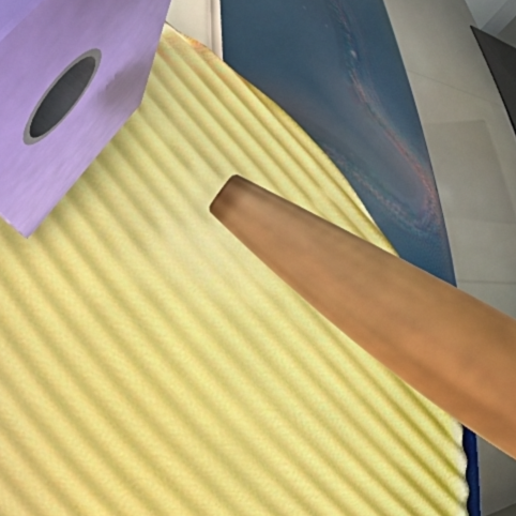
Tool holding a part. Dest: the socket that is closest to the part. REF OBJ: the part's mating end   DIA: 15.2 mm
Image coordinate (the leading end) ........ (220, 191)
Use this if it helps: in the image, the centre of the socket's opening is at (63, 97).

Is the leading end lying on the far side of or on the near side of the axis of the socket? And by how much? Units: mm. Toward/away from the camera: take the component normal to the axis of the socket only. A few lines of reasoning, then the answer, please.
Leading end at (220, 191), socket at (63, 97)
Gap along the axis ≈ 30.1 mm
Pushed straight in, it lands at (83, 86)
Its miss has a component of 9.1 px to the far side
Scale that way ≈ 1.52 px/mm
Offset = 9.1 / 1.52 = 6.0 mm
Answer: Far side, 6.0 mm

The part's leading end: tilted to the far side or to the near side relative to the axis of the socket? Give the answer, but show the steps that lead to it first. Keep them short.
Leading end at (220, 191)
50 mm back along its center line: (444, 343)
If it were straight, that would be at (429, 336)
The difference has a component of 18.4 px to the near side
At about 2.81 px/mm, that's 18.4 / 2.81 = 6.5 mm
Its back end leans asin(6.5 / 50) = 7° that way, so its leading end points to the far side
Answer: Far side
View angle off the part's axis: 87°
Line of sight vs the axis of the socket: 74°
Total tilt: 8°
